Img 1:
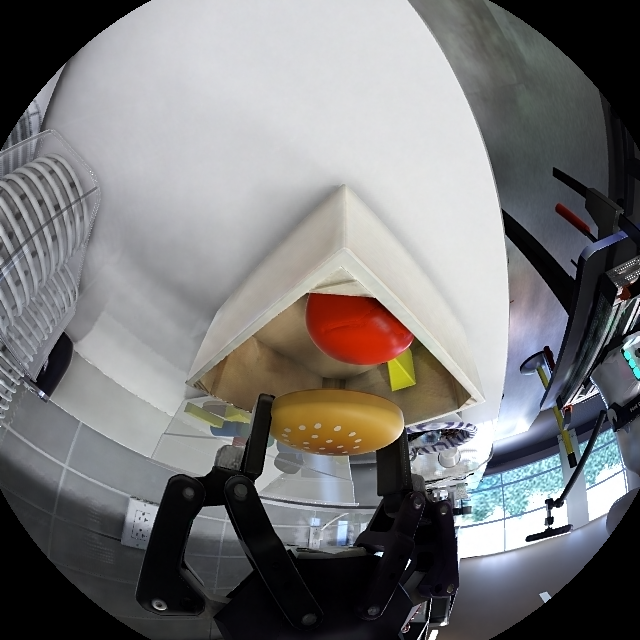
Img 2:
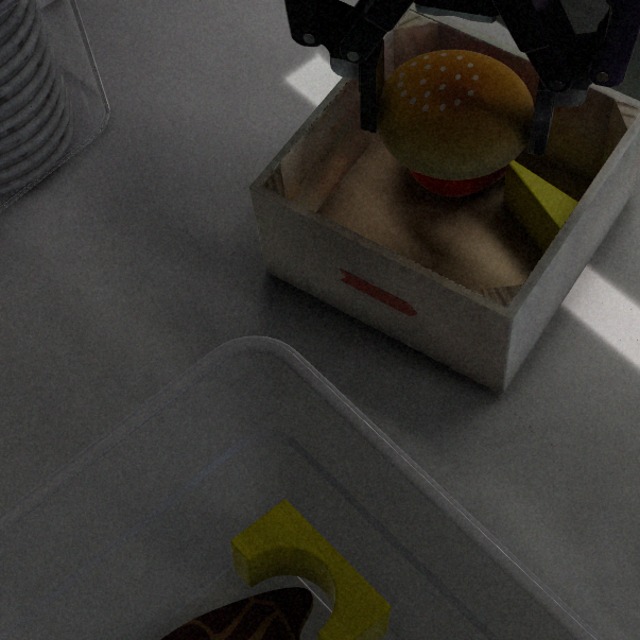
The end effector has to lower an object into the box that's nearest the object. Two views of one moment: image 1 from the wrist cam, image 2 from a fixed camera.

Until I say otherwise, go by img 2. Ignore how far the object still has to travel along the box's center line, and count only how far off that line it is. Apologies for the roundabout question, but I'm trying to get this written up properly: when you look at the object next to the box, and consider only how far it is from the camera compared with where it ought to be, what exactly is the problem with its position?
It's too far from the camera

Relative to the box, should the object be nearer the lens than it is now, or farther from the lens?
Nearer
